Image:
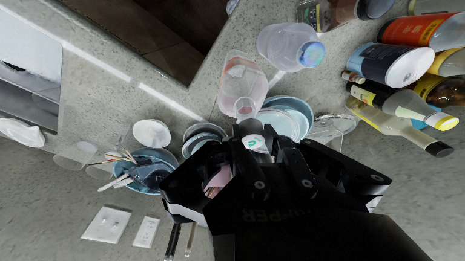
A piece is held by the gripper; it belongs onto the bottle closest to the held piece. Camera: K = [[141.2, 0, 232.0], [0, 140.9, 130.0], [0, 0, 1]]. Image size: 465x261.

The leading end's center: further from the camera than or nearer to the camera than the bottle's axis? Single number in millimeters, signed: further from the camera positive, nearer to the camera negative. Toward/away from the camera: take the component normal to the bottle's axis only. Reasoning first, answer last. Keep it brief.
Leading end at [249, 127], bottle at [246, 114]
Gap along the axis ≈ 20.1 mm
Pushed straight on, it lands at [247, 119]
Its miss has a component of 5.1 px further from the camera
Scale that way ≈ 0.63 px/mm
Offset = 5.1 / 0.63 = 8.1 mm
=> 8.1
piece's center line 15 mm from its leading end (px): [251, 136]
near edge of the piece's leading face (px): [247, 118]
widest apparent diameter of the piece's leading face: 26 px
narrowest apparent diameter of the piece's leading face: 17 px
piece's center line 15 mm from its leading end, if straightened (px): [251, 134]
